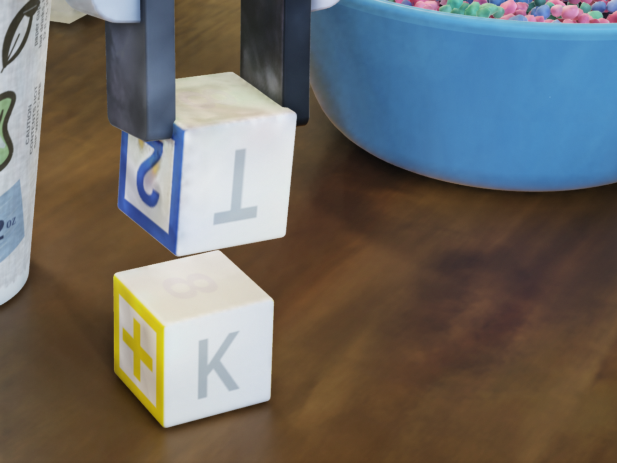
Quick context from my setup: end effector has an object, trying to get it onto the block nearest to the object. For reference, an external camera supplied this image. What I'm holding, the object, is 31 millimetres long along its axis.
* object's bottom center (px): (200, 223)
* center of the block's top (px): (193, 285)
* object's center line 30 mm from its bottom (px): (209, 103)
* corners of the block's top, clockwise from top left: (111, 271), (219, 247), (276, 299), (163, 326)
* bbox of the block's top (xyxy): [111, 247, 276, 326]
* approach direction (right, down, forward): [-0.04, 0.89, 0.45]
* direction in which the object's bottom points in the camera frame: [-0.09, 0.91, 0.41]
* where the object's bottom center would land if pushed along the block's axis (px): (199, 289)
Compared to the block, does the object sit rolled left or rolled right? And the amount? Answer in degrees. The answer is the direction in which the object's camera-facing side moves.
right, 3.3°
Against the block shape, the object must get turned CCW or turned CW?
CW
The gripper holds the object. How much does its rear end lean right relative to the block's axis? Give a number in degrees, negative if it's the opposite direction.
3.2
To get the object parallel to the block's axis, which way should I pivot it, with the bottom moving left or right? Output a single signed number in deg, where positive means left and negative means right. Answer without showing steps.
-3.2
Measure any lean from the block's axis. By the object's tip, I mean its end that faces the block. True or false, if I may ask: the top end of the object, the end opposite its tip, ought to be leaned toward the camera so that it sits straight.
True
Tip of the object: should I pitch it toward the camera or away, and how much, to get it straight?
Away, 2.6°
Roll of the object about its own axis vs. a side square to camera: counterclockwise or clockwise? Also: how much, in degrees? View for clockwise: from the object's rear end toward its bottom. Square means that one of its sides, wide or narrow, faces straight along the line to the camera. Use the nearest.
counterclockwise, 31.7°
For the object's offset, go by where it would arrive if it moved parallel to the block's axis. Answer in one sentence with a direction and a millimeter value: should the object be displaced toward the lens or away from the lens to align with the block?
It should be displaced 2 mm away from the lens.
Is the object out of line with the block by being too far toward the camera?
Yes
